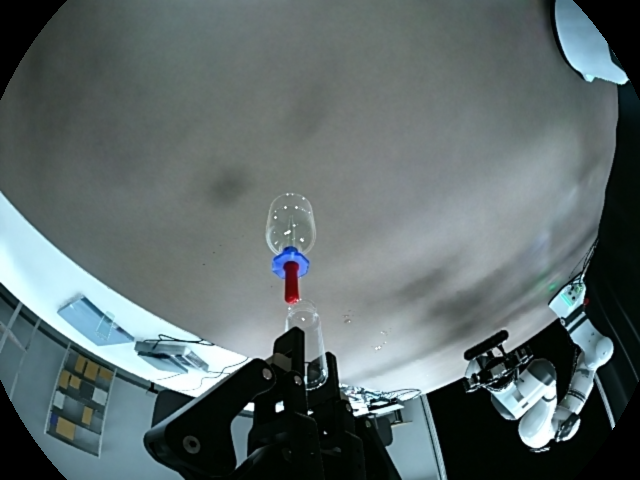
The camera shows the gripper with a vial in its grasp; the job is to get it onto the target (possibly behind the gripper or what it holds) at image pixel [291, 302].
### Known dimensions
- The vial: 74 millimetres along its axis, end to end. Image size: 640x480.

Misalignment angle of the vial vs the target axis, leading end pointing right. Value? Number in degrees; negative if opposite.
1
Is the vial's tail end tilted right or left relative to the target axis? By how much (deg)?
Left, 1°
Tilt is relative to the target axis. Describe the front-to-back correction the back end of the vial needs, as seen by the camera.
Leaning away from the camera
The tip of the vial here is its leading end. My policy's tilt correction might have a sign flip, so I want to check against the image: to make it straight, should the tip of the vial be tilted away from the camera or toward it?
The tip should be tilted toward the camera.
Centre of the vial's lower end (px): (302, 309)
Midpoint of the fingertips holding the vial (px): (306, 348)
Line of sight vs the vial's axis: 35°
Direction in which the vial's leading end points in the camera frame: [-0.08, -0.31, 0.95]
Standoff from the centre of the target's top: 7.3 mm
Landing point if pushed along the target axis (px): (302, 302)
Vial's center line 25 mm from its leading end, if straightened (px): (304, 335)
